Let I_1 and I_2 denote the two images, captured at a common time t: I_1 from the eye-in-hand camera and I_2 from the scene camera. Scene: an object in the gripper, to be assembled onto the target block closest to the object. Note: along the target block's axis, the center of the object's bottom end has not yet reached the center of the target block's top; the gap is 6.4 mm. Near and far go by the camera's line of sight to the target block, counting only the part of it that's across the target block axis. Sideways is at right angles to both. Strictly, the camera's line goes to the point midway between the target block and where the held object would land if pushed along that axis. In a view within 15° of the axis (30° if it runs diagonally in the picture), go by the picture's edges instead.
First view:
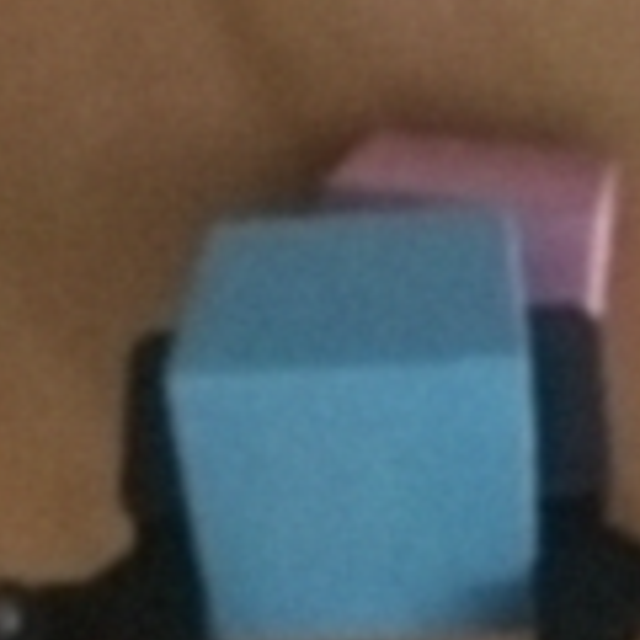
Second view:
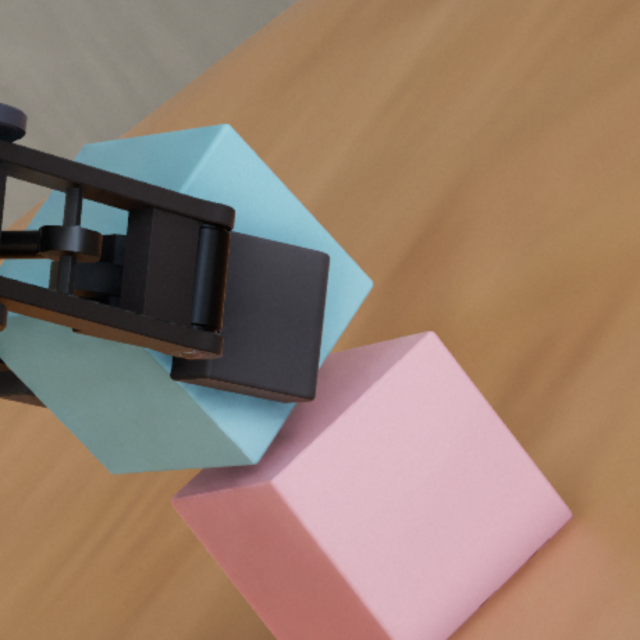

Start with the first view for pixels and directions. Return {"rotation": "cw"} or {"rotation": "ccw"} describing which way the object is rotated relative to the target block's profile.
{"rotation": "ccw"}

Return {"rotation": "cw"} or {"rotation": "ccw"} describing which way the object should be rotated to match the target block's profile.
{"rotation": "cw"}

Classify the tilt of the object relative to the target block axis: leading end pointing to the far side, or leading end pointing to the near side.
near side

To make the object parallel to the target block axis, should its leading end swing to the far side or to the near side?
far side

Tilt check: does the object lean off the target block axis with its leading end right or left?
left

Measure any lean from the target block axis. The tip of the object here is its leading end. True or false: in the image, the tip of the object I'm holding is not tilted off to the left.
False

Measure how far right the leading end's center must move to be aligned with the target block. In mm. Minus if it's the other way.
6.3

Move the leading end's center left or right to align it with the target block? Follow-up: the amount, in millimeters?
right, 6.3 mm

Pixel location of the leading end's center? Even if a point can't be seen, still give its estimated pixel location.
x=371, y=342

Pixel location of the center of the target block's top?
x=447, y=331

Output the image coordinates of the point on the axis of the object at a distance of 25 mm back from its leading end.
x=361, y=482

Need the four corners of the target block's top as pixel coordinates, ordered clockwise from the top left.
x=317, y=180, x=602, y=211, x=573, y=477, x=304, y=440

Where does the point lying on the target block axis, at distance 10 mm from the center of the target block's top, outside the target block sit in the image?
x=431, y=362

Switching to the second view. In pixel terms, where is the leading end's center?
x=243, y=381

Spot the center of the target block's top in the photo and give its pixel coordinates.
x=298, y=415

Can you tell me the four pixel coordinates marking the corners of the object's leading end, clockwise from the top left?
x=229, y=299, x=377, y=283, x=258, y=466, x=111, y=477

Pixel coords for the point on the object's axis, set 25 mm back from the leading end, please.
x=119, y=248

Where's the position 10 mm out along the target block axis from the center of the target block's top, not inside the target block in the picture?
x=250, y=352

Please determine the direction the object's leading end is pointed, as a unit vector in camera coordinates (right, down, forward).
[0.62, 0.66, 0.43]

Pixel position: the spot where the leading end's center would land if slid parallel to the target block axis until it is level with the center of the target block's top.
x=274, y=420

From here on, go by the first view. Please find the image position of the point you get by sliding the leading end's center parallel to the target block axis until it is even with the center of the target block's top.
x=384, y=323
